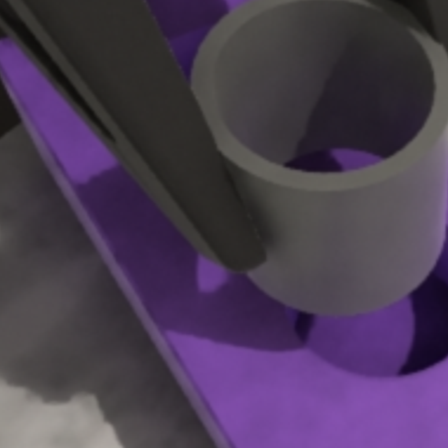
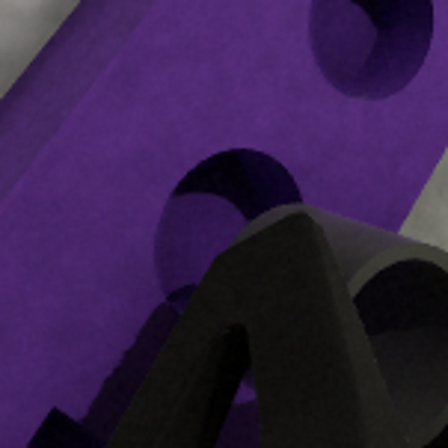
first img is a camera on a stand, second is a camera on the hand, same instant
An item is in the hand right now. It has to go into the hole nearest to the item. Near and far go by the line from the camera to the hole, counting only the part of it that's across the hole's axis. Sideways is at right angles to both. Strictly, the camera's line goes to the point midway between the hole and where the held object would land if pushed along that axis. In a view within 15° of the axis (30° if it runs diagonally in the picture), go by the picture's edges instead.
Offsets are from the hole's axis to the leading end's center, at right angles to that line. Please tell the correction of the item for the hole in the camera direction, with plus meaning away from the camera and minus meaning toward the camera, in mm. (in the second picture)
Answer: -2.6 mm
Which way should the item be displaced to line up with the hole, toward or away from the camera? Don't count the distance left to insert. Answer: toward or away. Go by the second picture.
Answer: toward
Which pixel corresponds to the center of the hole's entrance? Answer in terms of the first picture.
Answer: (384, 287)
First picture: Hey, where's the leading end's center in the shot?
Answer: (340, 222)
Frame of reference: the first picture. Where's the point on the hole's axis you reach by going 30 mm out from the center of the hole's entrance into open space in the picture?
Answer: (383, 140)
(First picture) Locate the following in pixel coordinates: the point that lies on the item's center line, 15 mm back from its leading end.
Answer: (331, 141)
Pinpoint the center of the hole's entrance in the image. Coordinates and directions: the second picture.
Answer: (233, 237)
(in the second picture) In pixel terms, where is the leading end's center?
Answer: (287, 295)
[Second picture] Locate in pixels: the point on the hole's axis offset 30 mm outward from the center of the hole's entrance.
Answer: (361, 288)
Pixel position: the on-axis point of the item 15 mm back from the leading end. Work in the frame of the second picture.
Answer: (356, 327)
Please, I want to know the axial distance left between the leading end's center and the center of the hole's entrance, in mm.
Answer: 13.1 mm
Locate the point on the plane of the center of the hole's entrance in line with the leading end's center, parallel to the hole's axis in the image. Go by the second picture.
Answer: (235, 272)
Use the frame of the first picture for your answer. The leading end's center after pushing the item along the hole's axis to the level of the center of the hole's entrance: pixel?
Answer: (344, 279)
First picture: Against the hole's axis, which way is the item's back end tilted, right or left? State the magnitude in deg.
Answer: left, 1 degree
